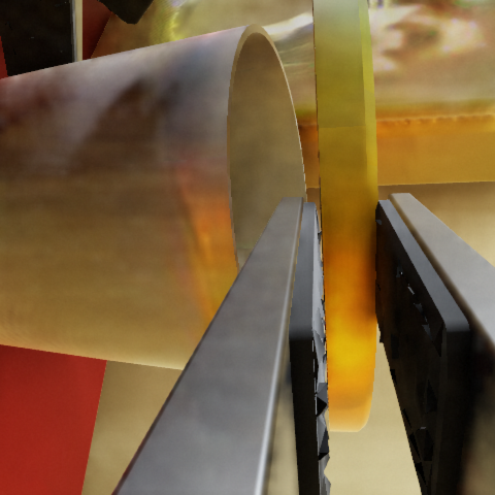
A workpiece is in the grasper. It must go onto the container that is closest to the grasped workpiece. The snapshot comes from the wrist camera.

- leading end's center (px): x=320, y=220
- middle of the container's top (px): x=283, y=221
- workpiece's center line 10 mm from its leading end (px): x=352, y=219
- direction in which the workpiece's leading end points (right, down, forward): [-1.00, 0.04, -0.02]
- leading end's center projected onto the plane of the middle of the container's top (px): x=263, y=222
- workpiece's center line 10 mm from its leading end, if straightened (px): x=352, y=220
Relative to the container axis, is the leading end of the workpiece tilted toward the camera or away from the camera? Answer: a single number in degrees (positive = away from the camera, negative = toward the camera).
-9
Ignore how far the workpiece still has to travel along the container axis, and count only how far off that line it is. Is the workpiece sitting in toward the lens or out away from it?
in
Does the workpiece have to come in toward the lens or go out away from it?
out
